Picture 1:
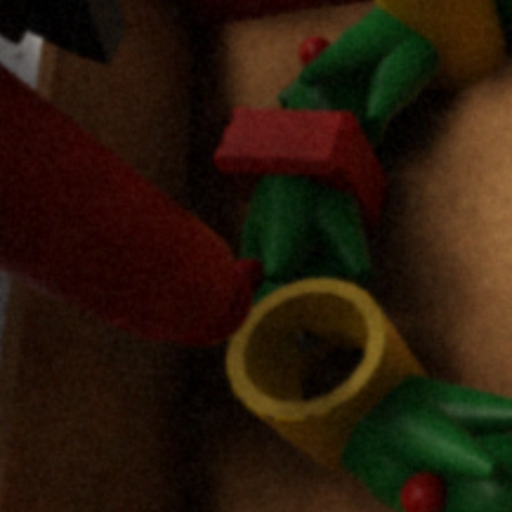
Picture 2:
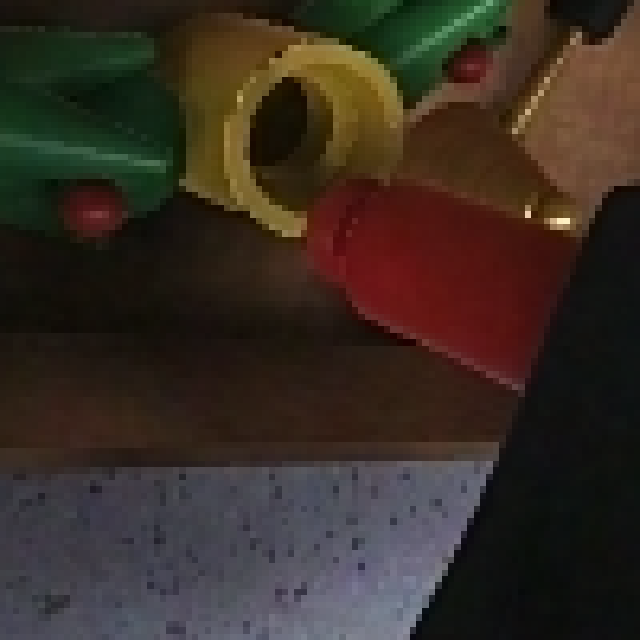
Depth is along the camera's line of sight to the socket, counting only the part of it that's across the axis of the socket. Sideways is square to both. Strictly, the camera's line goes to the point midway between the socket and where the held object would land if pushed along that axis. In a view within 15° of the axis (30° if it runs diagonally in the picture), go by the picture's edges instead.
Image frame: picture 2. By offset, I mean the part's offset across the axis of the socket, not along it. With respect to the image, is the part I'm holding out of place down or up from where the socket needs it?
down
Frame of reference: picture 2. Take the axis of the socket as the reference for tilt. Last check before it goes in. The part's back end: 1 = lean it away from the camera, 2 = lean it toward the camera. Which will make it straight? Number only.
2
